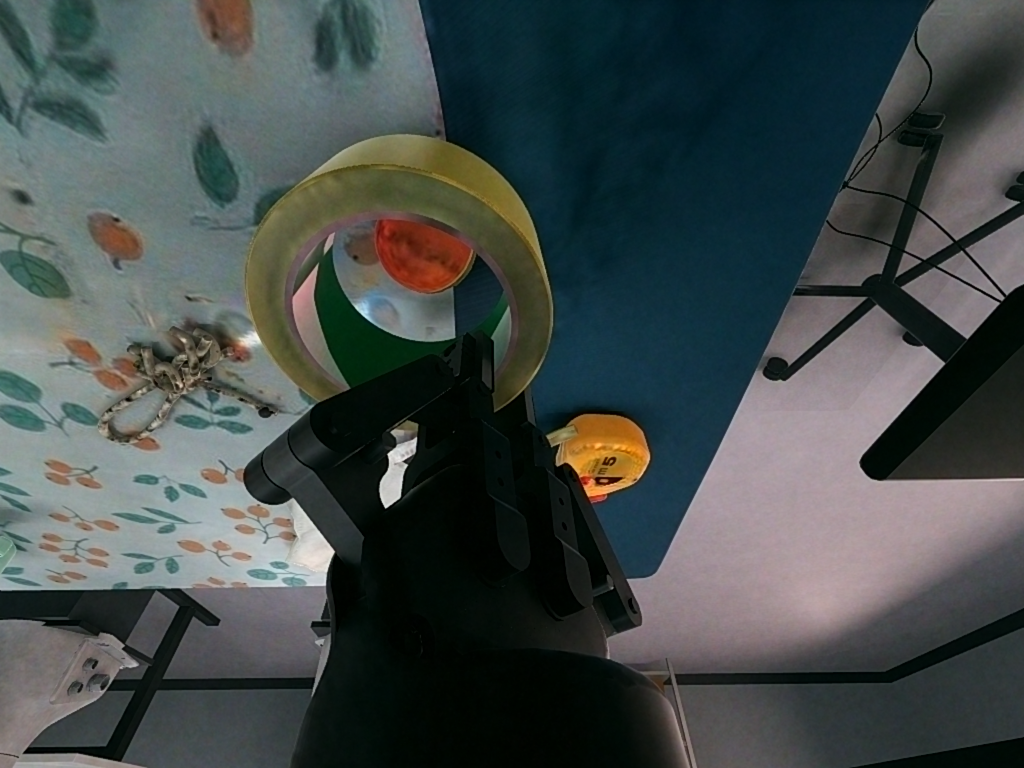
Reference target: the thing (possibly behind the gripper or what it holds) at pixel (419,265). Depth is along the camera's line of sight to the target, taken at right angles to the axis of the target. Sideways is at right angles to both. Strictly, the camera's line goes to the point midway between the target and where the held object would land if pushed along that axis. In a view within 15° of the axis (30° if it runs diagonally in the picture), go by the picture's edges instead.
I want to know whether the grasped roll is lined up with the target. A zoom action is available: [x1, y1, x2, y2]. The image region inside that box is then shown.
[230, 90, 580, 440]
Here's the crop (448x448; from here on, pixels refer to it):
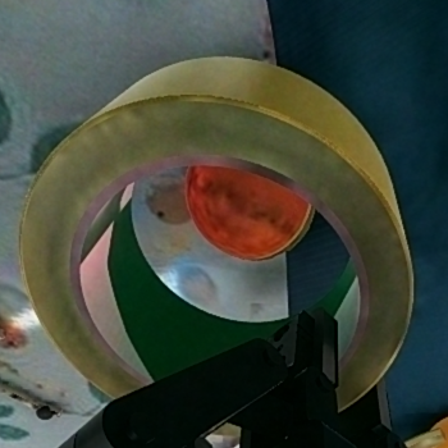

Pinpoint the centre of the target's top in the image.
(242, 224)

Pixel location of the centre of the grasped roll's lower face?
(245, 230)

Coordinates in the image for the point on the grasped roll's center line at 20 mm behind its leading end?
(237, 257)

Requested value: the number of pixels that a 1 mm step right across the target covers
3.0

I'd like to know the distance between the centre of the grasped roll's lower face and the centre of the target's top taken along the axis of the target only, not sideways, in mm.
6.3

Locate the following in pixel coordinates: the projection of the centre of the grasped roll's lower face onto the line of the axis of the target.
(239, 233)

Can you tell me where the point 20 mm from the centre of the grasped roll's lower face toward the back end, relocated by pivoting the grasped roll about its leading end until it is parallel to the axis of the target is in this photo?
(236, 261)

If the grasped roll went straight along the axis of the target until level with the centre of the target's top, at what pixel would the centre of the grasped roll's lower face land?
(247, 221)

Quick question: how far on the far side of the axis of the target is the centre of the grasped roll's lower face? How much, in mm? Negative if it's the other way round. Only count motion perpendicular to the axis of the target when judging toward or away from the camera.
-1.7

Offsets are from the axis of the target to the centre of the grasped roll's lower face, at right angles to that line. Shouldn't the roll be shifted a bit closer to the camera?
No

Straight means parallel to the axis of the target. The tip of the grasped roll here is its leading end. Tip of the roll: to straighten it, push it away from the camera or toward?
Toward

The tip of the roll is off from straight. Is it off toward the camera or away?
away

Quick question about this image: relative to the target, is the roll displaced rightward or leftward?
It's displaced rightward.

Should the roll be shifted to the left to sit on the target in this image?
Yes

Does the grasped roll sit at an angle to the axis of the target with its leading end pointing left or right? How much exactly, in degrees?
0.4 deg left
